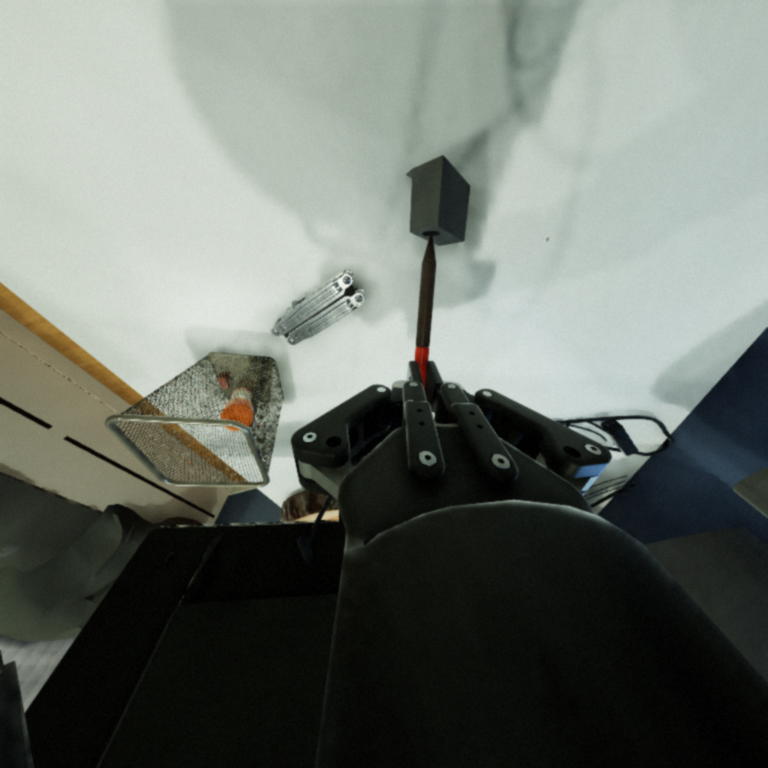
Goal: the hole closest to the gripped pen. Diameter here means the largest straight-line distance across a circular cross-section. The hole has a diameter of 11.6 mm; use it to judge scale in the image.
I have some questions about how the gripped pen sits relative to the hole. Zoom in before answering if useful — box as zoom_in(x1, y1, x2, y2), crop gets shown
zoom_in(390, 200, 490, 300)
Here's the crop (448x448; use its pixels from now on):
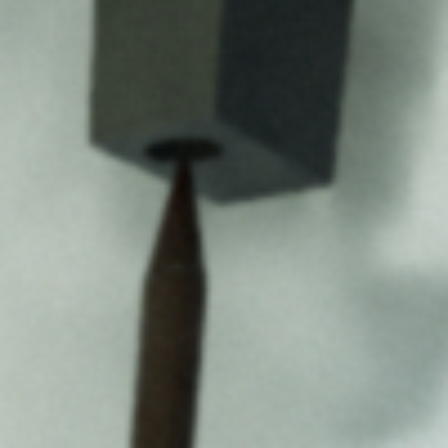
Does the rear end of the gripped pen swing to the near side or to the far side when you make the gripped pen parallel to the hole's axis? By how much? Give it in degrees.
Far side, 9°
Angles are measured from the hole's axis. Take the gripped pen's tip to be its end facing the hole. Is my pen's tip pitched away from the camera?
Yes.
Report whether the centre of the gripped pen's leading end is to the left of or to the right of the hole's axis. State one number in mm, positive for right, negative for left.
0.1
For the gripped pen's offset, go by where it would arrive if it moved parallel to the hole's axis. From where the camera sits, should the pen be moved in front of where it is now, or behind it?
in front
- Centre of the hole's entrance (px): [184, 150]
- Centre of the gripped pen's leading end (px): [184, 165]
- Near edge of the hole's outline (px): [185, 137]
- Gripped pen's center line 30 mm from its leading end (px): [167, 373]
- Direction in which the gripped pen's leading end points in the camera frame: [0.05, -0.98, -0.18]
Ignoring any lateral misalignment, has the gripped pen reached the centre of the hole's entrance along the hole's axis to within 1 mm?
Yes
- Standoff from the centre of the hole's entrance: 0.8 mm
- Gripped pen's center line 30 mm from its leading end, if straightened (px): [169, 378]
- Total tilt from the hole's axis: 9°
